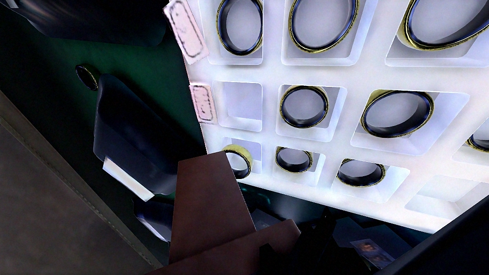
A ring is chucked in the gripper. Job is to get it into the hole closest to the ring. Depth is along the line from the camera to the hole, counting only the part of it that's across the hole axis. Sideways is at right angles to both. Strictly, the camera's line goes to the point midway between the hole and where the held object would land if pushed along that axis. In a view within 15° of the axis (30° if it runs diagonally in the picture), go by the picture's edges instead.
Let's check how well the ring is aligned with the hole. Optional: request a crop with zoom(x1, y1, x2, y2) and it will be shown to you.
zoom(180, 110, 280, 210)
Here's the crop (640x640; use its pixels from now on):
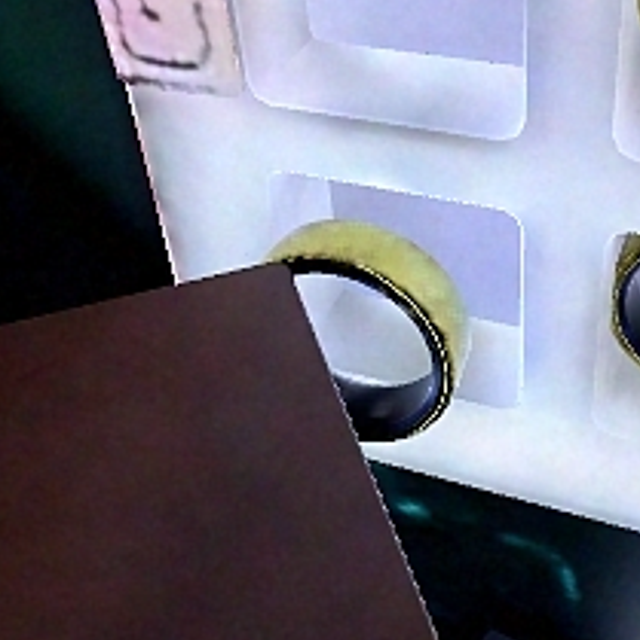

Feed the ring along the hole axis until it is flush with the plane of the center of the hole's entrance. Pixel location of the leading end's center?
[379, 286]

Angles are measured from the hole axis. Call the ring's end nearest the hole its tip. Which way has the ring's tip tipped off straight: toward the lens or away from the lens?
Away from the lens, by 6°.

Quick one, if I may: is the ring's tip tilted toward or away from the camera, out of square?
Away

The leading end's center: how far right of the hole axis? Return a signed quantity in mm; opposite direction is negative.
-2.0

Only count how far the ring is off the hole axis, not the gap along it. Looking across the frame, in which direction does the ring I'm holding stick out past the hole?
To the left.

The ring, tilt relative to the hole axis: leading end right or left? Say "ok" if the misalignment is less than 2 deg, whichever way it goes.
ok

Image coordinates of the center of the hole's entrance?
[395, 294]

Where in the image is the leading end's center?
[363, 312]

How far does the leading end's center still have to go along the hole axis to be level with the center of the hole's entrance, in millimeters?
4.3 mm

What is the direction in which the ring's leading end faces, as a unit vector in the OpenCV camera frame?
[0.30, -0.49, 0.82]

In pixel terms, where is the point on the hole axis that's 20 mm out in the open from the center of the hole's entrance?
[316, 434]

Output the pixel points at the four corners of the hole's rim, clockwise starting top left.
[264, 169], [521, 214], [519, 411], [296, 357]

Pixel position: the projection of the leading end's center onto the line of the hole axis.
[380, 320]
